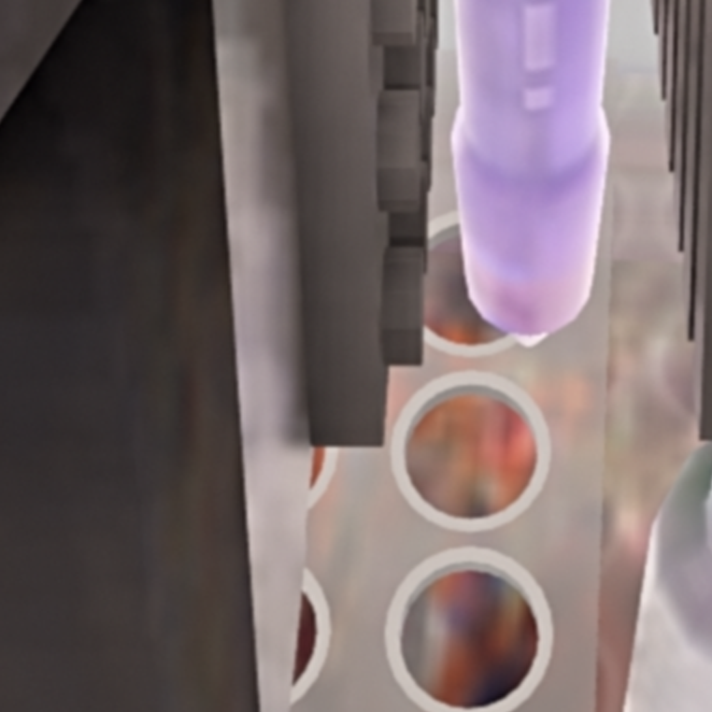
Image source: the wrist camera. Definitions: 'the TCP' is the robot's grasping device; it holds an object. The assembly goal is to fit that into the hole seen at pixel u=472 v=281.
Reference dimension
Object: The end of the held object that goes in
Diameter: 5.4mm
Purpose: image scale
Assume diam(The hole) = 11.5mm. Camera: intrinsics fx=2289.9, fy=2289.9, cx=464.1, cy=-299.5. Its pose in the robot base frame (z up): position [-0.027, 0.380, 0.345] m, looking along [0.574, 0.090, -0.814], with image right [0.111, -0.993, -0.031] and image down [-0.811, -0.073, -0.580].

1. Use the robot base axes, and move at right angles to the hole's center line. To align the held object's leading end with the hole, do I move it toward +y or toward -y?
+y
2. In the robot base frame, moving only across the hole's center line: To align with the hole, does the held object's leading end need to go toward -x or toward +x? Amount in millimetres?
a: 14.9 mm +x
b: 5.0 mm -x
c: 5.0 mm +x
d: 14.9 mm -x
c
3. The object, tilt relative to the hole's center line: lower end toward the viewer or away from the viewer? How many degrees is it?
1° away
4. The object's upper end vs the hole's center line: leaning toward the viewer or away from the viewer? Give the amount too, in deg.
1° toward
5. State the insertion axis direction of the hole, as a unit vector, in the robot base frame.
[0.00, 0.00, -1.00]
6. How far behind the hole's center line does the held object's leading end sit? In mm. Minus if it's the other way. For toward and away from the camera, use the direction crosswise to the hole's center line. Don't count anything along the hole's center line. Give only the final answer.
-5.8
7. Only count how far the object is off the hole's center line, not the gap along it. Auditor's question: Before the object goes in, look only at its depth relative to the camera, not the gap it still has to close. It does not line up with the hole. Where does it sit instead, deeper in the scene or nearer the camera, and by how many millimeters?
Nearer the camera, 5.8 mm
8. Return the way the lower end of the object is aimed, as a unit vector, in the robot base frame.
[0.02, 0.01, -1.00]
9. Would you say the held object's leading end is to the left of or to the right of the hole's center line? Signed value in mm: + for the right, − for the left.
4.7
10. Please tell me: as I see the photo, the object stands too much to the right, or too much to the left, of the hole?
Too much to the right
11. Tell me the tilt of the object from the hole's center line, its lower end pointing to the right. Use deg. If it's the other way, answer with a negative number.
-1
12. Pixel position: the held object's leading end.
[528, 338]
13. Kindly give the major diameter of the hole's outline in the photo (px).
129
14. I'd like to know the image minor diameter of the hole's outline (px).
123
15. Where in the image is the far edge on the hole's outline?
[469, 220]
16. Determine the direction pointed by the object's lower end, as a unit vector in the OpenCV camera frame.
[0.02, 0.56, 0.83]
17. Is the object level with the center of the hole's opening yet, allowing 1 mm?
yes
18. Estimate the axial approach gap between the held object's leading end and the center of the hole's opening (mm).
0.7
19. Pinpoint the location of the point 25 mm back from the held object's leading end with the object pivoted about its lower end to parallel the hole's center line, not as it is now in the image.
[525, 226]
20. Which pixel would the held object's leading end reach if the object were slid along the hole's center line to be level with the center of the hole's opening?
[528, 341]
